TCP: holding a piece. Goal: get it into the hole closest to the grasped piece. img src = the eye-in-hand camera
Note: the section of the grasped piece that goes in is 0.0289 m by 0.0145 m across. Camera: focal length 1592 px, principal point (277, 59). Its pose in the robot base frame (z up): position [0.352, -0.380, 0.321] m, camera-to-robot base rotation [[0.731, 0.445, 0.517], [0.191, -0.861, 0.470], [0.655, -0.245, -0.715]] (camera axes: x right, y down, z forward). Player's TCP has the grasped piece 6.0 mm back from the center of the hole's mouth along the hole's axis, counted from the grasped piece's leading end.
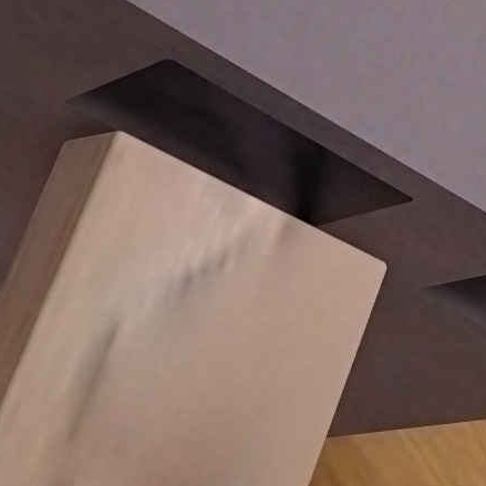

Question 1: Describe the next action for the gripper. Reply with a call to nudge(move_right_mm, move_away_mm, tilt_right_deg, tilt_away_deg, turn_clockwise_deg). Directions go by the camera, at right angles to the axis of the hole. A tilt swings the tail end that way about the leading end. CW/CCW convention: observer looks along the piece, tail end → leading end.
nudge(0.4, 1.9, 9, -11, 10)
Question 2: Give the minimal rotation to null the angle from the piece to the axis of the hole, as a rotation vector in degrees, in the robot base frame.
[-14, 0, 1]
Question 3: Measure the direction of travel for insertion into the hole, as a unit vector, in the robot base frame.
[0.00, 1.00, 0.00]
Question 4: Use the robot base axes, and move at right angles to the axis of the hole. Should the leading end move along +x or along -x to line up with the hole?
+x
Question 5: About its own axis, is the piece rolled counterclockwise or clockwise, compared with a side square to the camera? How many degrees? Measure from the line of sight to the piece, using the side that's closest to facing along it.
clockwise, 21.9°
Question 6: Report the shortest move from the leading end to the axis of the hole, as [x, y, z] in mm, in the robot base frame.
[1.4, 0.0, -1.3]
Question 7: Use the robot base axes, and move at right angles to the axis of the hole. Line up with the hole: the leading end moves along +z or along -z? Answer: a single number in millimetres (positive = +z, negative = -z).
-1.3
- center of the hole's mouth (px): (242, 151)
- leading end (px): (226, 200)
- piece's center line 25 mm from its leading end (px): (121, 462)
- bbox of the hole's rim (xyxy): [62, 57, 416, 229]
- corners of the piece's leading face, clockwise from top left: (63, 138), (119, 126), (391, 262), (317, 262)
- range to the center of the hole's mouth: 15.1 cm
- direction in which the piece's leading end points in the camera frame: [0.36, -0.89, 0.29]
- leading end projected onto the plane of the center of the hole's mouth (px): (239, 142)
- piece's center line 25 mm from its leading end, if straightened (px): (165, 467)
